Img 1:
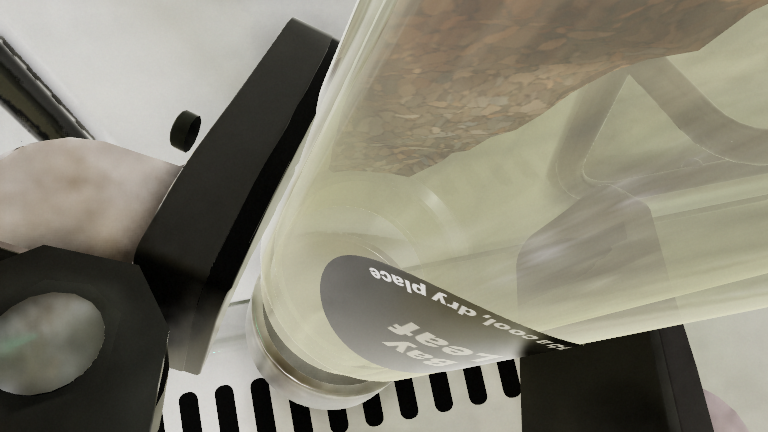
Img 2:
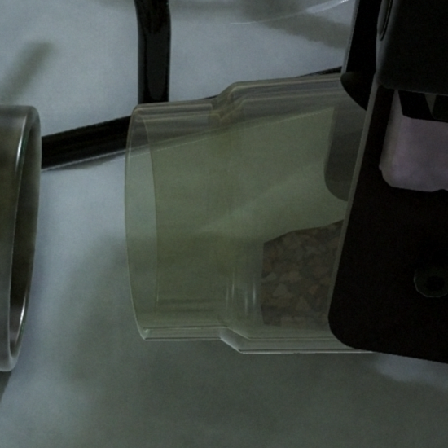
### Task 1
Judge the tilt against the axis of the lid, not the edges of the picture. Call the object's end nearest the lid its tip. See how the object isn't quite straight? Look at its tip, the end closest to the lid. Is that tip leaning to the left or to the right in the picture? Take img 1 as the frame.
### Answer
Left
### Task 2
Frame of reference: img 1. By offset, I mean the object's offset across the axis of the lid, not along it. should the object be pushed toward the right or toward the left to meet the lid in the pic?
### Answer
toward the right
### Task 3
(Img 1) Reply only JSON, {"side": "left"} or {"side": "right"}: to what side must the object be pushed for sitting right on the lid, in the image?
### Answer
{"side": "right"}
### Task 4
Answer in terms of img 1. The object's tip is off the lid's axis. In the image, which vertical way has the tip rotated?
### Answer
Up
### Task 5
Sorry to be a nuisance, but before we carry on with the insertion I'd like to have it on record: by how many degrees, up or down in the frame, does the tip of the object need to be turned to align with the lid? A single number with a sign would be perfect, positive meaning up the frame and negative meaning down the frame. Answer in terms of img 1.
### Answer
-11°
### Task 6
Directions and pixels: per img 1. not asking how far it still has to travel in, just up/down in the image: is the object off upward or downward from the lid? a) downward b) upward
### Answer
a
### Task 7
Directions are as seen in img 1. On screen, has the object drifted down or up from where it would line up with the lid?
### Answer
Down
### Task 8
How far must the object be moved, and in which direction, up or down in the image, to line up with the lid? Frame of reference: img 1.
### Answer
3 mm up
